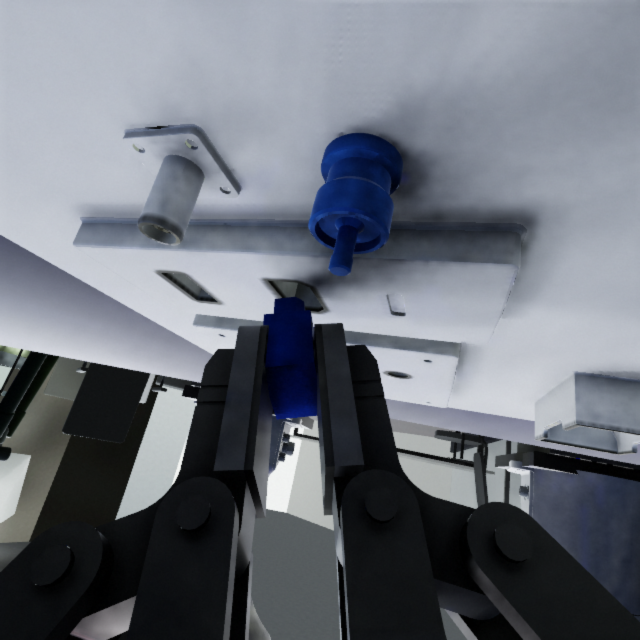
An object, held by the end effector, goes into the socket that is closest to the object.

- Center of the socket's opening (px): [298, 297]
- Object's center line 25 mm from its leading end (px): [294, 390]
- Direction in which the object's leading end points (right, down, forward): [-0.06, -0.68, 0.73]
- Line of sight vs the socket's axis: 69 degrees
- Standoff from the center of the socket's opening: 6.8 mm
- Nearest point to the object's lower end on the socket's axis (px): [293, 319]
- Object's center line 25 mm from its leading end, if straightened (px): [272, 406]
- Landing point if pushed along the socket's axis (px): [298, 297]
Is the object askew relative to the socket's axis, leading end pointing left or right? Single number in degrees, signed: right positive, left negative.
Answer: -10
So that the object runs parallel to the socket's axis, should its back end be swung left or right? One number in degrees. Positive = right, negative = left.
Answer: -10
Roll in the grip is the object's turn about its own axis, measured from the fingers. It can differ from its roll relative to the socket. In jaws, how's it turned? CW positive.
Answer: -6°
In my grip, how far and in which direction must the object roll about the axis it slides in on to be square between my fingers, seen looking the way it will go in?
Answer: 6° clockwise
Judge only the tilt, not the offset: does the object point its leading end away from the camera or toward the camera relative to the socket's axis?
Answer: Away
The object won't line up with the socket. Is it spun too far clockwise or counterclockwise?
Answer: It's spun 8° too far clockwise.
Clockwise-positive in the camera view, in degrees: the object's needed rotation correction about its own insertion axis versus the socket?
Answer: -8°
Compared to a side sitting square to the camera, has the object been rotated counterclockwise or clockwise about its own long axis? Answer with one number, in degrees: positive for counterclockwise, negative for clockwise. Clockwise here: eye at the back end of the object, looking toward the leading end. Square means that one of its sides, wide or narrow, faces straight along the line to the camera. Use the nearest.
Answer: 8
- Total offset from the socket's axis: 0.1 mm
